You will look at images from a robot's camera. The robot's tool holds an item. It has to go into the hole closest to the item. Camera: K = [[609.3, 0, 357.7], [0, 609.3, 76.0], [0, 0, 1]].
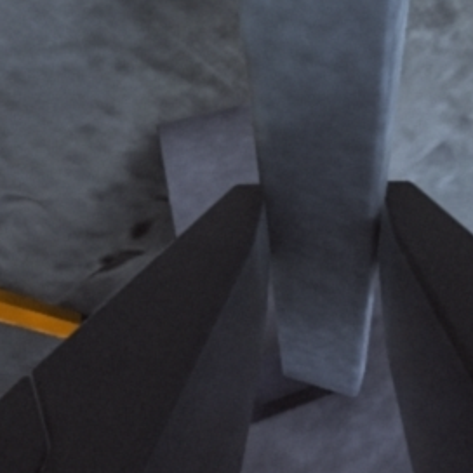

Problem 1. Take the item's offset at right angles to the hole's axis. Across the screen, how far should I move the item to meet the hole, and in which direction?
6 mm to the left

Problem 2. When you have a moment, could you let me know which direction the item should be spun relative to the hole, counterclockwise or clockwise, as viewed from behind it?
Counterclockwise

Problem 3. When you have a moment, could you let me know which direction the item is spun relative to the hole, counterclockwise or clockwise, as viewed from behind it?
Clockwise

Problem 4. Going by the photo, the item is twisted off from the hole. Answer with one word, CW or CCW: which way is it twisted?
CW

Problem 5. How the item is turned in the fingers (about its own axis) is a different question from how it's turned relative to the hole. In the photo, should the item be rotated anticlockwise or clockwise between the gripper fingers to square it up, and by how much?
It should be rotated 18° anticlockwise between the fingers.

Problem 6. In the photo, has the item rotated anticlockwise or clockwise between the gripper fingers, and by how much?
It has rotated 18° clockwise between the fingers.

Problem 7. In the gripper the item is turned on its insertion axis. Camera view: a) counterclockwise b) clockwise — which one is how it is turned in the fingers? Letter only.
b
